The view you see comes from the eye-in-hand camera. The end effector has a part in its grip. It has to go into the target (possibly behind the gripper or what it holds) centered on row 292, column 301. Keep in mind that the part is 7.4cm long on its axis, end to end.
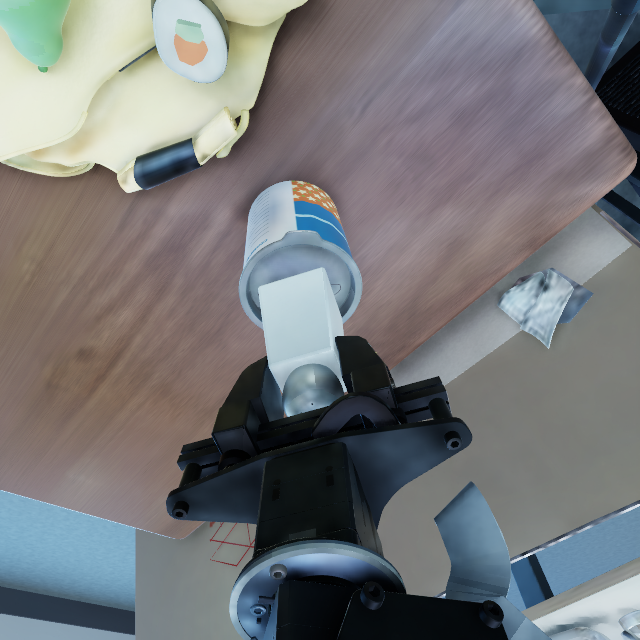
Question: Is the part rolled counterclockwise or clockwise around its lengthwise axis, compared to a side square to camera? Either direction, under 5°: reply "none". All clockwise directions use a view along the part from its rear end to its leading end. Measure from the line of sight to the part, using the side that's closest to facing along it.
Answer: Counterclockwise
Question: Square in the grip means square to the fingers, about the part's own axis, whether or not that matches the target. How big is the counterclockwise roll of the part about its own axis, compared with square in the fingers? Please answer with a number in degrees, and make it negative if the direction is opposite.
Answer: 0
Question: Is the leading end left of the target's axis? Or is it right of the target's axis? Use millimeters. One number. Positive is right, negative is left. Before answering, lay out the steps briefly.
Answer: Leading end at (301, 303), target at (301, 292)
Gap along the axis ≈ 10.3 mm
Pushed straight in, it lands at (300, 292)
Its miss has a component of 0.6 px left
Scale that way ≈ 1.86 px/mm
Offset = 0.6 / 1.86 = 0.3 mm
So: -0.3
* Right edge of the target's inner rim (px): (355, 288)
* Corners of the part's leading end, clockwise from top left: (257, 285), (323, 265), (342, 319), (281, 337)
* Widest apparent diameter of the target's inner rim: 108 px
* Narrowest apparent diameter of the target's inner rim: 88 px
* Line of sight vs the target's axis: 35°
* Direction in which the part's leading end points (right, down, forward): [-0.10, -0.62, 0.78]
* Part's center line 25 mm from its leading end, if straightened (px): (304, 334)
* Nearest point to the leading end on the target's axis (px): (302, 304)
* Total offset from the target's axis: 0.7 mm
